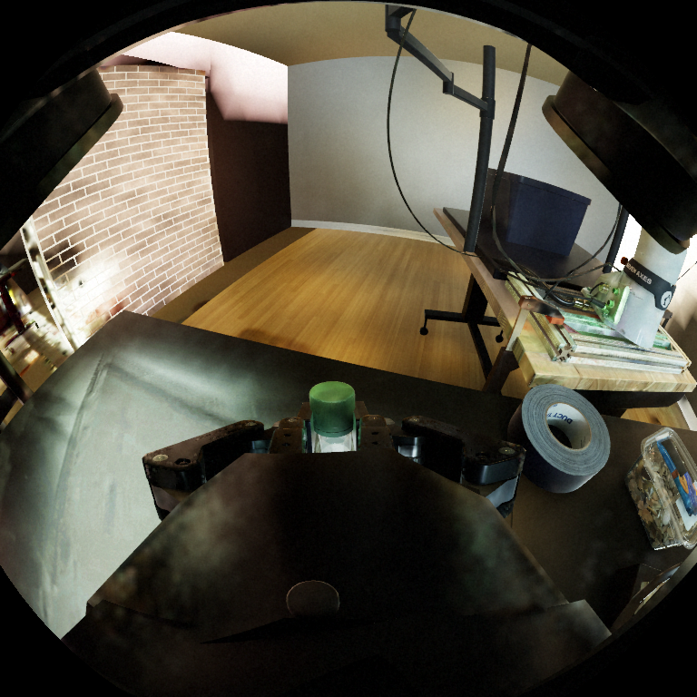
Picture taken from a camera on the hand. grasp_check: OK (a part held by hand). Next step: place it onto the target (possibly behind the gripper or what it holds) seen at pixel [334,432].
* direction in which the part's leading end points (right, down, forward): [0.01, 0.94, 0.35]
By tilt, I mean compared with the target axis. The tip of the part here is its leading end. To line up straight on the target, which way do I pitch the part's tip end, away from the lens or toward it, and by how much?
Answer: Away from the lens, 19°
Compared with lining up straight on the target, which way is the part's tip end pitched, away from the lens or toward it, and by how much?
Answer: Toward the lens, 19°
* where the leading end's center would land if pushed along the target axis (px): (333,430)
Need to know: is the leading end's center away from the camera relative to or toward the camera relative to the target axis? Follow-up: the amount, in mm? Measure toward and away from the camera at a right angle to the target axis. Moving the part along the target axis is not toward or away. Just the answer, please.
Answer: 2 mm away
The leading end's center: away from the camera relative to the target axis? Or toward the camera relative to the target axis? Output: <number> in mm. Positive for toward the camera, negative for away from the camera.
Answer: -2
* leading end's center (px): (333,424)
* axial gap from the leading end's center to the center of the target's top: 5 mm
